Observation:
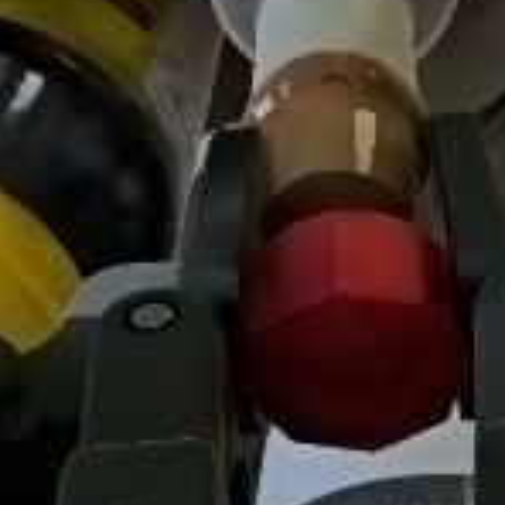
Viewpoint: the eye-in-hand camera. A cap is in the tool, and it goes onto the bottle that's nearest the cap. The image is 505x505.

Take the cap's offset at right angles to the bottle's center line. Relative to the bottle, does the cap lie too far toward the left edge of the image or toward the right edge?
It lies too far toward the right edge.

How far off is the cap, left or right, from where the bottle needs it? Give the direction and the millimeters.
1.9 mm right

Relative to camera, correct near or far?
Near

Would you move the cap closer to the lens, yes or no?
Yes
